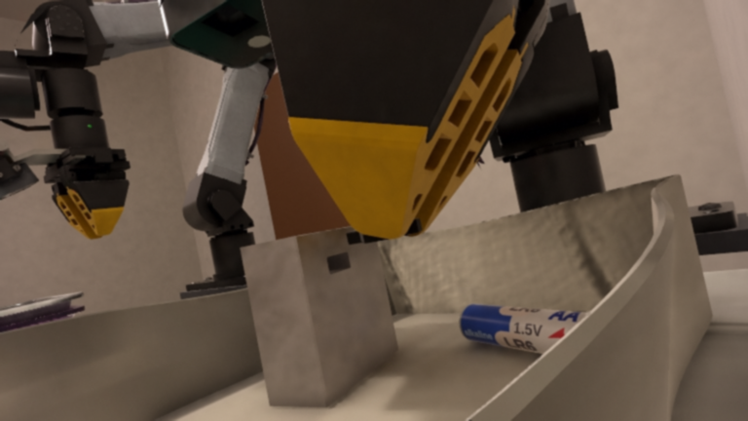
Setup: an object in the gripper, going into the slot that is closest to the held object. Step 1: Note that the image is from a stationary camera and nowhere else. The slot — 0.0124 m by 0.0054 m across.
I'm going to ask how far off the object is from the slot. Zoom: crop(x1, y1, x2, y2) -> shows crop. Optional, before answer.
crop(260, 150, 420, 310)
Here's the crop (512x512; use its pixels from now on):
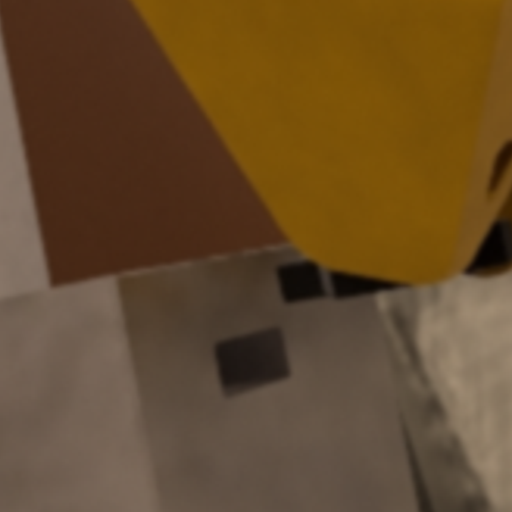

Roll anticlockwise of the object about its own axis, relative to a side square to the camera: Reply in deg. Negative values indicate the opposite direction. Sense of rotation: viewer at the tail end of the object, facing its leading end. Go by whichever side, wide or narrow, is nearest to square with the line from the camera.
6

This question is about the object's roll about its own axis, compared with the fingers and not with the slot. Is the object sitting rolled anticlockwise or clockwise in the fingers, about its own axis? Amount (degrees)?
5° anticlockwise

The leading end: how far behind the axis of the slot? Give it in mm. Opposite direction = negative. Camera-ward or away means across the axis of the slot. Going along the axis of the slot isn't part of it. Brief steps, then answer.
Leading end at x=287, y=282, slot at x=253, y=360
Gap along the axis ≈ 5.1 mm
Pushed straight in, it lands at x=244, y=290
Its miss has a component of 2.9 px away from the viewer
Scale that way ≈ 5.6 px/mm
Offset = 2.9 / 5.6 = 0.5 mm
=> 0.5
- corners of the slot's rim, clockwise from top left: x=213, y=343, x=280, y=325, x=291, y=376, x=223, y=399
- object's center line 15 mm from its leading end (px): x=422, y=256
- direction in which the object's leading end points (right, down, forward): [-0.87, 0.19, 0.46]
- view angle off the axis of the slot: 56°
